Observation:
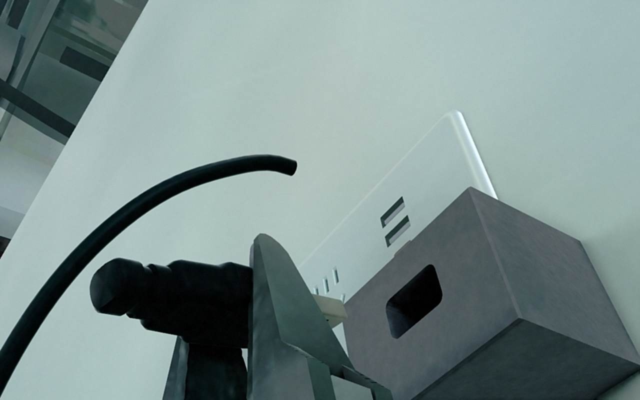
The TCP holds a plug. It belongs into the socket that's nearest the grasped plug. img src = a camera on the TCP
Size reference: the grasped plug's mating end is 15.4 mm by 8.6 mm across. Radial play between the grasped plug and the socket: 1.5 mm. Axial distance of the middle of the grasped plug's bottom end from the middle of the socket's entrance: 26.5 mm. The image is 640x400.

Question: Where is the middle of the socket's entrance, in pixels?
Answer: [412, 301]

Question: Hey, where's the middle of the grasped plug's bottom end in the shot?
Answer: [323, 322]

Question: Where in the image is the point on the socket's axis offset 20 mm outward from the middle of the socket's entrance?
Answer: [345, 276]

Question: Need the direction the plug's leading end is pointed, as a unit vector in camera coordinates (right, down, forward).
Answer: [0.61, 0.24, 0.76]

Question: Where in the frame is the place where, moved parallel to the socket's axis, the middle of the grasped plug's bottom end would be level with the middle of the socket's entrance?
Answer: [419, 354]

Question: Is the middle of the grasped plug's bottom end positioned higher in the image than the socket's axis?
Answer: No

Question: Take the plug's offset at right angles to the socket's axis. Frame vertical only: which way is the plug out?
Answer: Toward the bottom

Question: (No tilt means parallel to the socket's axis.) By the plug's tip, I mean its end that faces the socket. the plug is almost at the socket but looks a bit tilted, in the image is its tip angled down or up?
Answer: its tip is angled up.

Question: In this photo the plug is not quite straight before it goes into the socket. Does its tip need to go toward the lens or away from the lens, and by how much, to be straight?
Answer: Toward the lens, 21°

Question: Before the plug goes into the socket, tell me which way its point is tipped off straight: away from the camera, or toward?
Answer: Away

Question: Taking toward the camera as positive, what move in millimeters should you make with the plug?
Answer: -8 mm

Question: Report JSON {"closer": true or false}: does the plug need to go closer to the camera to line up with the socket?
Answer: {"closer": false}
